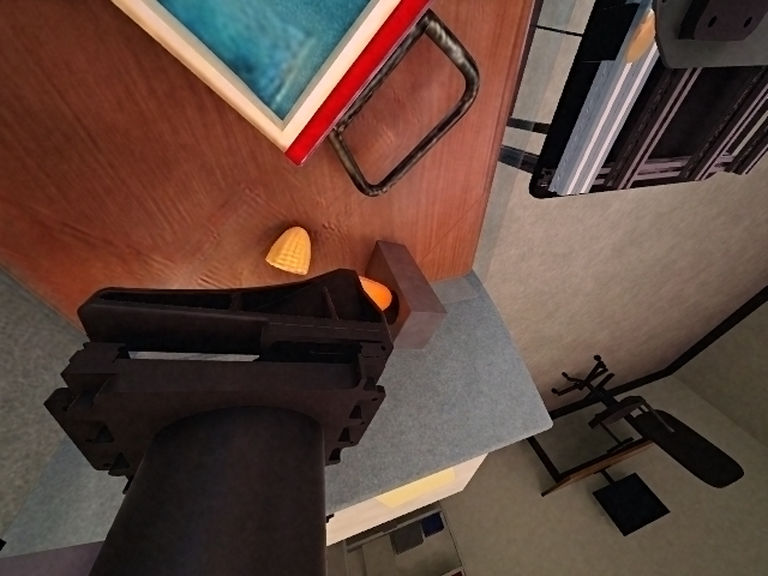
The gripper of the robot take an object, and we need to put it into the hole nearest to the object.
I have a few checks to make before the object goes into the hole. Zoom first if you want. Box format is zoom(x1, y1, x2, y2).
zoom(320, 240, 440, 360)
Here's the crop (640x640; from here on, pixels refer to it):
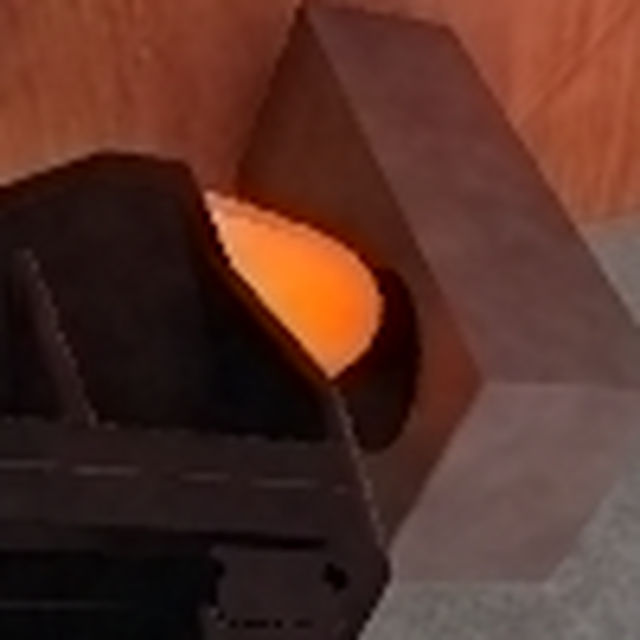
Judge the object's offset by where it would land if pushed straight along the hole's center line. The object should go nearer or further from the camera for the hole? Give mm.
Further, 4 mm.
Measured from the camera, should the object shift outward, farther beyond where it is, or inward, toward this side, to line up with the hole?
Outward
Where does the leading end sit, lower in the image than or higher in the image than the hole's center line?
higher
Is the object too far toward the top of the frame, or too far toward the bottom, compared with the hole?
Too far toward the top
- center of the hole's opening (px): (374, 359)
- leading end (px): (373, 309)
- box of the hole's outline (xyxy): [334, 267, 420, 453]
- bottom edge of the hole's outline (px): (368, 453)
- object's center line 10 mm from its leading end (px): (314, 307)
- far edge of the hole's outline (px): (335, 355)
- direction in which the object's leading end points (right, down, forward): [0.89, 0.04, 0.46]
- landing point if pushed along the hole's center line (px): (389, 310)
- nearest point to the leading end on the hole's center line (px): (358, 358)
